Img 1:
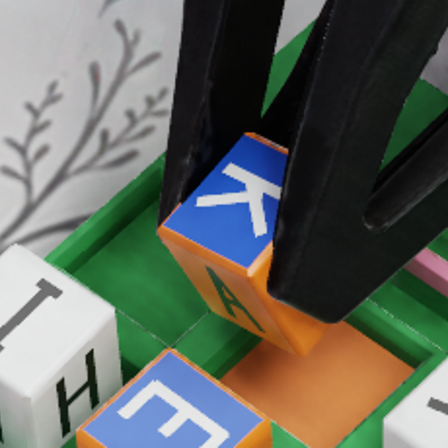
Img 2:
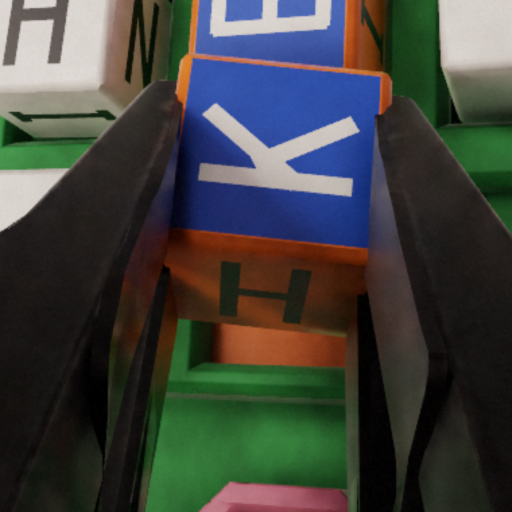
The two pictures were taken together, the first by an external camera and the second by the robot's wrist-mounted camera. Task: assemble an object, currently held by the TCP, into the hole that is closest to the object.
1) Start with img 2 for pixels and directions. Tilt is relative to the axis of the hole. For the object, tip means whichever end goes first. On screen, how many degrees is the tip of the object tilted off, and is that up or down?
11.2°, down
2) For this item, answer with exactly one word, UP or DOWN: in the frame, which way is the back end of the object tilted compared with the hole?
UP
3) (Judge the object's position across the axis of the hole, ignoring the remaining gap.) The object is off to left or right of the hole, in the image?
Right
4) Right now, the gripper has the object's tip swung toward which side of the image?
Left
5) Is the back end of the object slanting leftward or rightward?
It slants rightward.
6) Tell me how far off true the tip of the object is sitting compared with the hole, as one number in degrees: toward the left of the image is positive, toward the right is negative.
18.6°
